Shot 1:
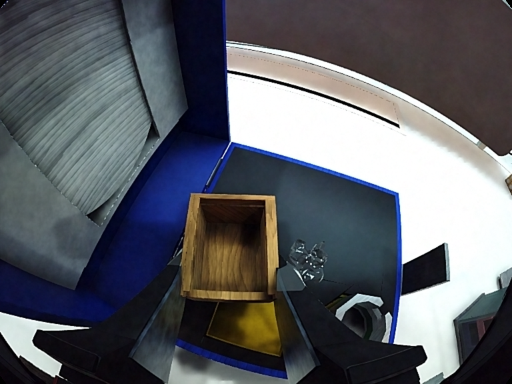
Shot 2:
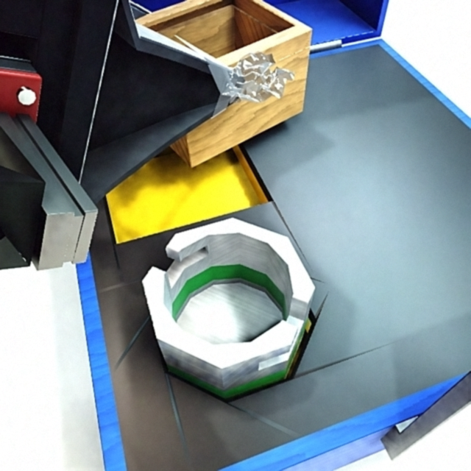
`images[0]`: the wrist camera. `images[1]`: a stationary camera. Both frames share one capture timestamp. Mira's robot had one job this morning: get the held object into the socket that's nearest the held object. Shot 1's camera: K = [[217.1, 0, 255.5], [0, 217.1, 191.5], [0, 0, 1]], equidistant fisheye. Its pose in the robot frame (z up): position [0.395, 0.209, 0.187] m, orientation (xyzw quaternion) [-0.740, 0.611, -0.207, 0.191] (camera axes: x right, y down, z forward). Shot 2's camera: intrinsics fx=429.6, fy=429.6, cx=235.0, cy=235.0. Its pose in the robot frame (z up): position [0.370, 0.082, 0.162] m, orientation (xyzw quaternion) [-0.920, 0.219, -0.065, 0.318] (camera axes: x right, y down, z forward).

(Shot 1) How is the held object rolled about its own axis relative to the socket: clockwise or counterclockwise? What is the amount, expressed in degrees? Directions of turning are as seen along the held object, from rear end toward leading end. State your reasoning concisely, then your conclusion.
Across its leading end, its midline runs from (195, 257) to (268, 260)
Matched to the socket, that would run from (198, 247) to (267, 270)
So it's rolled about 17° counterclockwise
Answer: 17° counterclockwise
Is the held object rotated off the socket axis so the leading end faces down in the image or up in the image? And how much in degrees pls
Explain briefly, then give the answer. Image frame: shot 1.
Leading end at (232, 259)
30 mm back along its center line: (230, 244)
If it were straight, that would be at (230, 244)
The difference has a component of 0.4 px down in the image
At about 1.9 px/mm, that's 0.4 / 1.9 = 0.2 mm
Its rear end leans asin(0.2 / 30) = 0° that way
Answer: 0°
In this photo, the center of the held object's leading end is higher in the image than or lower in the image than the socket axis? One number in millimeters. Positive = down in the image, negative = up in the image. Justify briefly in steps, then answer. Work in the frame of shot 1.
Leading end at (232, 259), socket at (256, 307)
Gap along the axis ≈ 7.6 mm
Pushed straight in, it lands at (232, 262)
Its miss has a component of 44.0 px up in the image
Scale that way ≈ 1.51 px/mm
Offset = 44.0 / 1.51 = 29.1 mm
Answer: -29.1
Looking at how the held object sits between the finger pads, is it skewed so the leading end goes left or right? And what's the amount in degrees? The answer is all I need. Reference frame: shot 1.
0°
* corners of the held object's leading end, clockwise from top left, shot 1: (199, 219), (267, 221), (270, 302), (192, 300)
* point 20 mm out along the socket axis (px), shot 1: (259, 305)
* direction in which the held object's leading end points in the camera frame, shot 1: [-0.07, 0.53, 0.85]
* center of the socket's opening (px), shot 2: (178, 174)
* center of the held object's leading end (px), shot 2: (216, 109)
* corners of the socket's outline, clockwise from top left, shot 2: (93, 151), (228, 120), (272, 200), (113, 244)
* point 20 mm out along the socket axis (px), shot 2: (170, 132)
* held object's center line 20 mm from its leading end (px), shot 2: (212, 64)
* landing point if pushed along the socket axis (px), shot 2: (217, 124)
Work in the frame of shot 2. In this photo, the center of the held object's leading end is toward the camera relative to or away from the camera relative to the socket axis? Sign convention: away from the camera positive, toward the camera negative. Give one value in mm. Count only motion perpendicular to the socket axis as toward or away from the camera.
27.9
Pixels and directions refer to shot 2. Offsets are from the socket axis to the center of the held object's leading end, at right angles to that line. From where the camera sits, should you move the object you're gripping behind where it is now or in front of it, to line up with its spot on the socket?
In front
